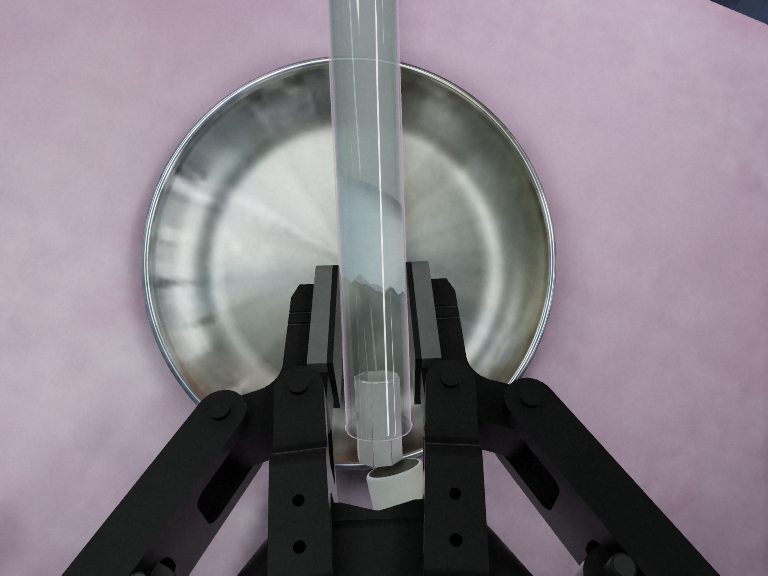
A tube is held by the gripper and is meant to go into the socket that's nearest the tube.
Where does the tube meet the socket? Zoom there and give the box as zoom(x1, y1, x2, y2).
zoom(300, 320, 480, 500)
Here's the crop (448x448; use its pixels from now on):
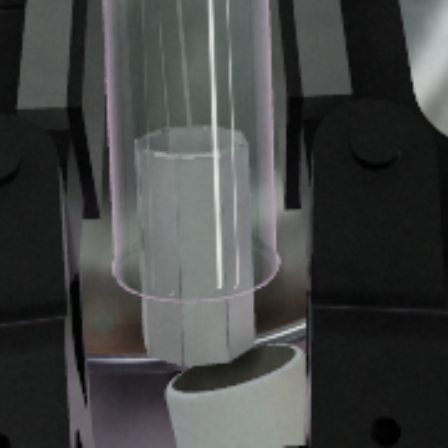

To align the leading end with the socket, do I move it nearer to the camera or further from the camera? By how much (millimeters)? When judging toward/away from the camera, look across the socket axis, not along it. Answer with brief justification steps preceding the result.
Leading end at [198, 341], socket at [233, 368]
Gap along the axis ≈ 3.8 mm
Pushed straight in, it lands at [206, 370]
Its miss has a component of 5.3 px further from the camera
Scale that way ≈ 2.03 px/mm
Offset = 5.3 / 2.03 = 2.6 mm
Answer: Nearer, 2.6 mm

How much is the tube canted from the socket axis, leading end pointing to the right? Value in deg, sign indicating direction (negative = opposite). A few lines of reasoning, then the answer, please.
Leading end at [198, 341]
30 mm back along its center line: [189, 110]
If it were straight, that would be at [137, 110]
The difference has a component of 50.1 px to the right
At about 7.99 px/mm, that's 50.1 / 7.99 = 6.3 mm
Its tail end leans asin(6.3 / 30) = 12° that way, so its leading end points to the left
Answer: -12

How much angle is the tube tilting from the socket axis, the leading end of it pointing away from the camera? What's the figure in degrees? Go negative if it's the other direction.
+12
